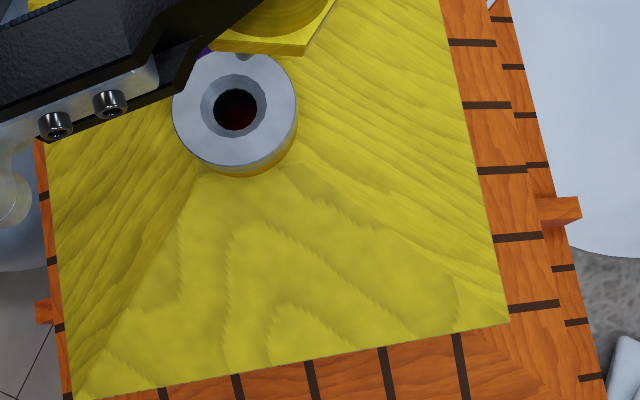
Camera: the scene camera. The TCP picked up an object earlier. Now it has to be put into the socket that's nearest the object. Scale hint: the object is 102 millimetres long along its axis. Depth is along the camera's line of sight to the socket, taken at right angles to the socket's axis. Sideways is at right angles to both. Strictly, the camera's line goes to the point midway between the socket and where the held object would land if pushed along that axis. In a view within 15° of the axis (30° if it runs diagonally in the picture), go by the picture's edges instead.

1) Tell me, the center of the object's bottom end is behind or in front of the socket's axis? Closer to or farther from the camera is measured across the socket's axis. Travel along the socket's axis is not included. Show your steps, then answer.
Lower end at (243, 53), socket at (233, 105)
Gap along the axis ≈ 15.5 mm
Pushed straight in, it lands at (252, 77)
Its miss has a component of 18.4 px away from the viewer
Scale that way ≈ 3.95 px/mm
Offset = 18.4 / 3.95 = 4.7 mm
=> behind

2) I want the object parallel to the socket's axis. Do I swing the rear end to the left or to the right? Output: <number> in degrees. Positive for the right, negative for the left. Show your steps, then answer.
Lower end at (243, 53)
20 mm back along its center line: (251, 13)
If it were straight, that would be at (229, 16)
The difference has a component of 22.2 px to the right
At about 4.9 px/mm, that's 22.2 / 4.9 = 4.5 mm
Its rear end leans asin(4.5 / 20) = 13° that way, so its lower end points to the left
=> -13

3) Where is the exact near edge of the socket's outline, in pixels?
(244, 133)

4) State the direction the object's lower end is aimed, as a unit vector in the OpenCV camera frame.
[-0.16, 0.27, 0.95]

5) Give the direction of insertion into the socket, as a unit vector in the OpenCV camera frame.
[0.07, 0.23, 0.97]

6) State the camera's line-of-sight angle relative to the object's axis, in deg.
25

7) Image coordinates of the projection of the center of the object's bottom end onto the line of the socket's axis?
(222, 83)

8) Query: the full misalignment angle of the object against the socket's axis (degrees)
13
